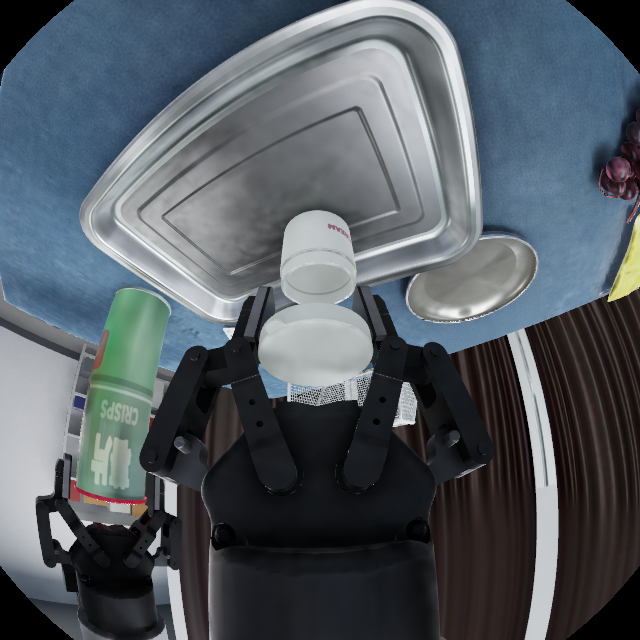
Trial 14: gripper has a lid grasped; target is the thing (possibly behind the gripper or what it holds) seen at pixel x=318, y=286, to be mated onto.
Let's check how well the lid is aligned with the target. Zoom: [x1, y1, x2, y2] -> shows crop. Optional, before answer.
[230, 220, 470, 460]
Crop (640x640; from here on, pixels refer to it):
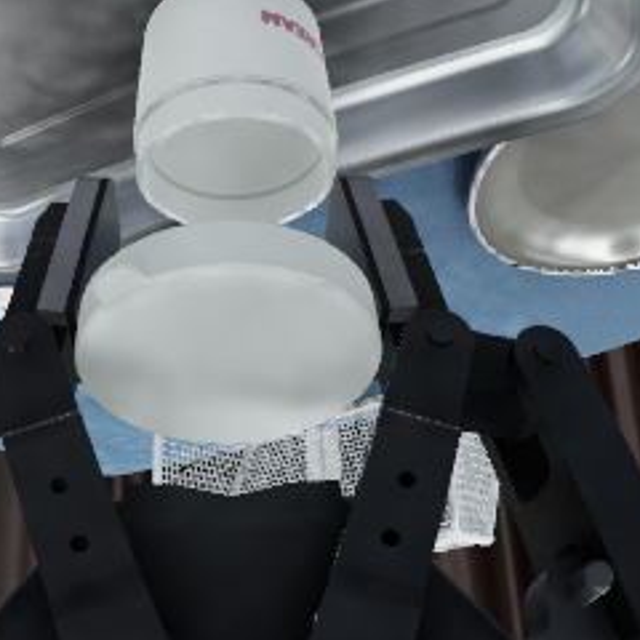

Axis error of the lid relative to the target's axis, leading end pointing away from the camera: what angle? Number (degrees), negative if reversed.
+12

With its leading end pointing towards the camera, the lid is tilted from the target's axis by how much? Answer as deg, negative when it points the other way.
-12

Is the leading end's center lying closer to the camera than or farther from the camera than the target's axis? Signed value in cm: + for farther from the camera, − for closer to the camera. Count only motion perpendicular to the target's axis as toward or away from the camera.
-1.42

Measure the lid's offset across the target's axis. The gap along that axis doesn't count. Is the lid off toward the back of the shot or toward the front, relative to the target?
Toward the front

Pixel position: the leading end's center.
(227, 324)

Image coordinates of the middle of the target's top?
(236, 178)

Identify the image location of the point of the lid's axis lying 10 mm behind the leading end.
(228, 370)

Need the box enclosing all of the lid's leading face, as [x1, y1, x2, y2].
[79, 219, 374, 401]

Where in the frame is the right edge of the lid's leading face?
(373, 318)

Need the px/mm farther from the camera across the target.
2.6

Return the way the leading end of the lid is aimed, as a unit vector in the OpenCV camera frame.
[-0.04, -0.74, 0.67]

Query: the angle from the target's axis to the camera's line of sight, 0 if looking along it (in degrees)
54°

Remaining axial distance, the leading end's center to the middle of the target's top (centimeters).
4.27 cm

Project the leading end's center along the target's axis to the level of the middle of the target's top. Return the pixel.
(223, 139)

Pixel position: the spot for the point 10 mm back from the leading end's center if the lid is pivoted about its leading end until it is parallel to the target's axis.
(228, 376)
